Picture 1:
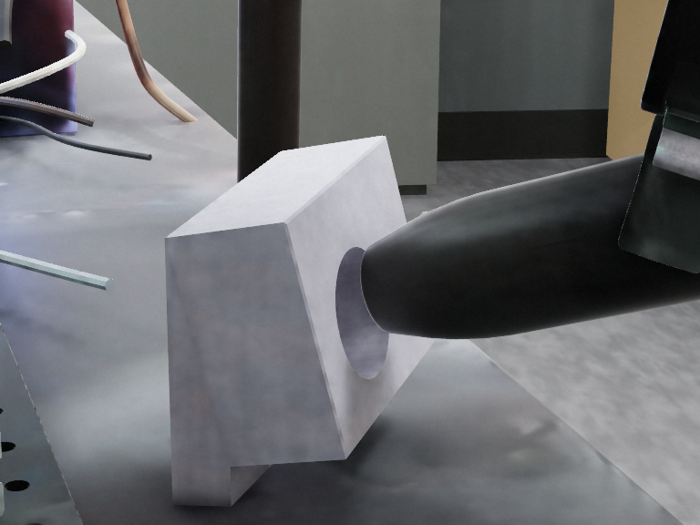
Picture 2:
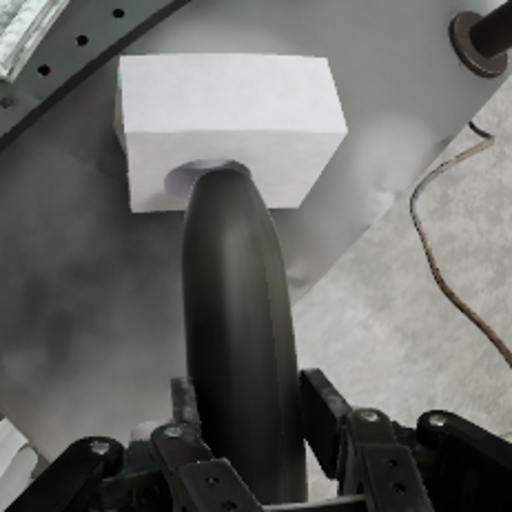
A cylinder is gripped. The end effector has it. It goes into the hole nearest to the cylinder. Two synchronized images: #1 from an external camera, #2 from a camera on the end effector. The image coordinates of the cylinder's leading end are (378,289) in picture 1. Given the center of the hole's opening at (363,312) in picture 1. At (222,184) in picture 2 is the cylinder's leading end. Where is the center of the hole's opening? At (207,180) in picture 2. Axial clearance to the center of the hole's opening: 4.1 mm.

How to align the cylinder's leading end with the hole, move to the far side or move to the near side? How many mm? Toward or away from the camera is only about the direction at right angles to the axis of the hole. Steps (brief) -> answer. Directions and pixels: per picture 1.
Picture 1: leading end at (378,289), hole at (363,312)
Picture 2: leading end at (222,184), hole at (207,180)
Let g be the gap along the axis, d the offset away from picture 1's camera, and s the offset downward in picture 1
s ≈ -6.1 mm
In picture 1 it looks 5.0 mm out along the axis: 0.92 g + 0.4 d = 5.0
In picture 2 it looks 5.7 mm across the axis (right is positive): 0.87 d - 0.48 s = 5.7
Solving: g = 4.0 mm, d = 3.2 mm
Answer: 3.2 mm to the near side

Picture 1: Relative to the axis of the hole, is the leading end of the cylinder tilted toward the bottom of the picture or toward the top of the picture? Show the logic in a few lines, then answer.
Leading end at (378,289)
50 mm back along its center line: (543,254)
If it were straight, that would be at (549,270)
The difference has a component of 16.4 px toward the top of the picture
At about 3.73 px/mm, that's 16.4 / 3.73 = 4.4 mm
Its back end leans asin(4.4 / 50) = 5° that way, so its leading end points toward the bottom of the picture
Answer: Down

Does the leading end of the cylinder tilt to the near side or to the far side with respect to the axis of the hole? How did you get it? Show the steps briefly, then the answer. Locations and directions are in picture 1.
If it were straight, the cylinder would be seen about 67° from end-on
It's seen about 64° from end-on
Its back end leans 67 - 64 = 3° to the near side, so its leading end points to the far side
Answer: Far side

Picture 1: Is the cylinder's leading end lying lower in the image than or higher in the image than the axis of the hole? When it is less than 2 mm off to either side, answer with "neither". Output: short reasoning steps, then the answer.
Leading end at (378,289), hole at (363,312)
Gap along the axis ≈ 4.1 mm
Pushed straight in, it lands at (365,290)
Its miss has a component of 21.7 px toward the top of the picture
Scale that way ≈ 3.55 px/mm
Offset = 21.7 / 3.55 = 6.1 mm
Answer: Higher

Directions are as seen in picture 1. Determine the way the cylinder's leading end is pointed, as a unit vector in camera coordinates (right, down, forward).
[-0.87, 0.19, 0.45]

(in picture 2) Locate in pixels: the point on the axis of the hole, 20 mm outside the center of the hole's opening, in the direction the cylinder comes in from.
(212,225)

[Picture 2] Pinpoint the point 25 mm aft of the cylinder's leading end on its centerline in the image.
(229,239)

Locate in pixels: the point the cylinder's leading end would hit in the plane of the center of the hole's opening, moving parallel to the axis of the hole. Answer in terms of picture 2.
(221,175)
